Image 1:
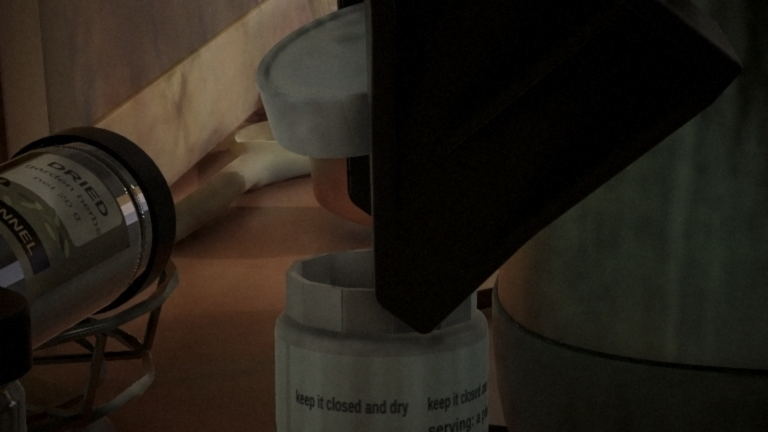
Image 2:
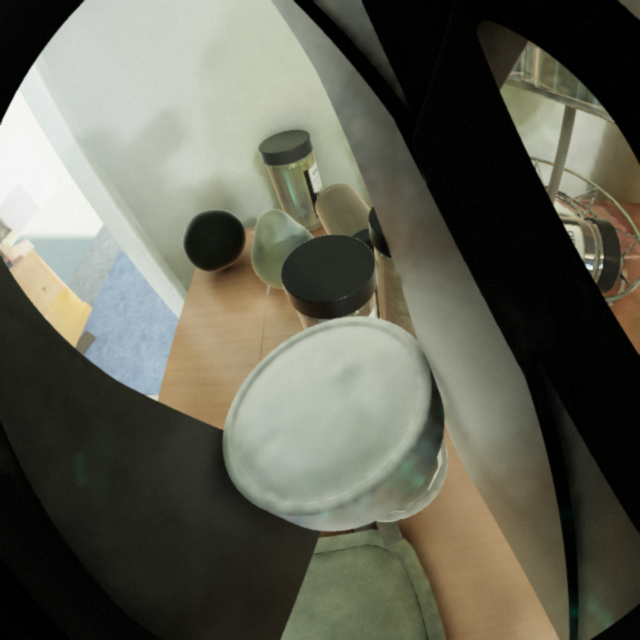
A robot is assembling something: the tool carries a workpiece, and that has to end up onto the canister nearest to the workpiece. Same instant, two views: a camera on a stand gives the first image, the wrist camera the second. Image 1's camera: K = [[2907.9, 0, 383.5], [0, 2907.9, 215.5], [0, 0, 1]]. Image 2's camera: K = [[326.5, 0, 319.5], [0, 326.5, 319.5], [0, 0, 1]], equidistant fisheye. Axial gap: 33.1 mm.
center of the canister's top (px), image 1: (381, 269)
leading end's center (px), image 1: (382, 102)
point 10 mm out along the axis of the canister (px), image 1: (381, 216)
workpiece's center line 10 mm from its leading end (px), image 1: (368, 54)
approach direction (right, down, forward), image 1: [0.00, 0.98, 0.21]
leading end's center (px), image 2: (341, 430)
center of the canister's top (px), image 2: (386, 453)
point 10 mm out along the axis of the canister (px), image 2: (386, 446)
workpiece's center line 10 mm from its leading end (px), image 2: (318, 405)
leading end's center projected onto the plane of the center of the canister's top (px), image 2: (356, 461)
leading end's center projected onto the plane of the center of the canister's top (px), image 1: (383, 280)
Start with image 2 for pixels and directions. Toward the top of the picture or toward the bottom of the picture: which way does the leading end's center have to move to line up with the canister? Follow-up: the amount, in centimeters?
up, 0.2 cm
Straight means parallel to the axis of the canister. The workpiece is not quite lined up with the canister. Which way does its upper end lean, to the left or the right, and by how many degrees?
To the left, 16°
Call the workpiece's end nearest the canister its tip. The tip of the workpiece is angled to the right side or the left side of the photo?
It is angled to the right side.
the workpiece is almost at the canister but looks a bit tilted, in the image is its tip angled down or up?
its tip is angled down.
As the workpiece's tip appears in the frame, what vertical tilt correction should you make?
Tip tilted up
